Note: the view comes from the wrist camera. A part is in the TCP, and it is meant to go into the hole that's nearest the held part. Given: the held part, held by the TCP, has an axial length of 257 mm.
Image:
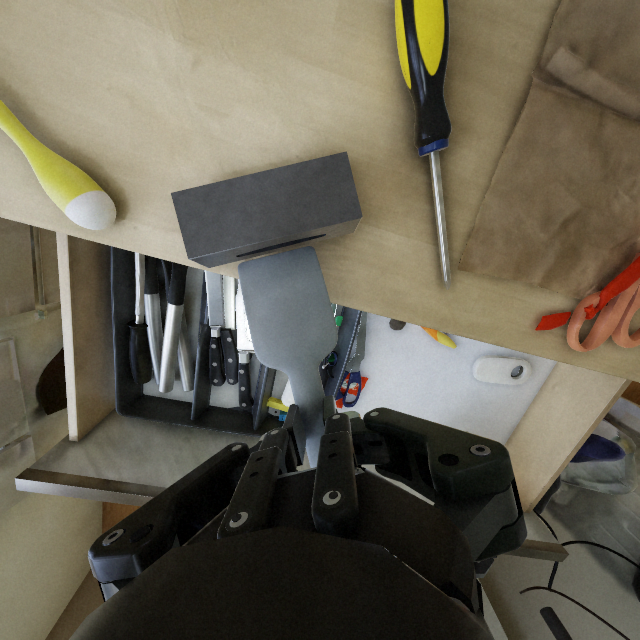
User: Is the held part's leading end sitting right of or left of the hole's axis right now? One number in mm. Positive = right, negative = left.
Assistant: -5.5

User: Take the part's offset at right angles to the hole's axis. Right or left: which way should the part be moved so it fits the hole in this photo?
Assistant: right

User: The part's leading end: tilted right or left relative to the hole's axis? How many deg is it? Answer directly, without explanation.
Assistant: 0°

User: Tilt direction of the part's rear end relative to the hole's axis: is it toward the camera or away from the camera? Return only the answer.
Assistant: Toward

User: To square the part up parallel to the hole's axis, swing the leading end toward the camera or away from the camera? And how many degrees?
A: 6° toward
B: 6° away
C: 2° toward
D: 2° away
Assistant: A

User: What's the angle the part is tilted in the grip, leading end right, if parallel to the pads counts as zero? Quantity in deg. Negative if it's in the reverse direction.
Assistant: 0

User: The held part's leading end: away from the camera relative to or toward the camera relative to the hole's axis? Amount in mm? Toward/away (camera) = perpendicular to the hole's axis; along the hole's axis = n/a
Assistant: Hard to tell from this view: somewhere between 3.0 mm away and 13.0 mm away. A closer look or another angle would help.
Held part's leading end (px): (274, 254)
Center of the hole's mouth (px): (281, 245)
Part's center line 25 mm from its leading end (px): (283, 288)
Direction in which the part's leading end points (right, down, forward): [-0.25, -0.97, 0.07]
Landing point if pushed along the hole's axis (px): (273, 250)
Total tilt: 6°
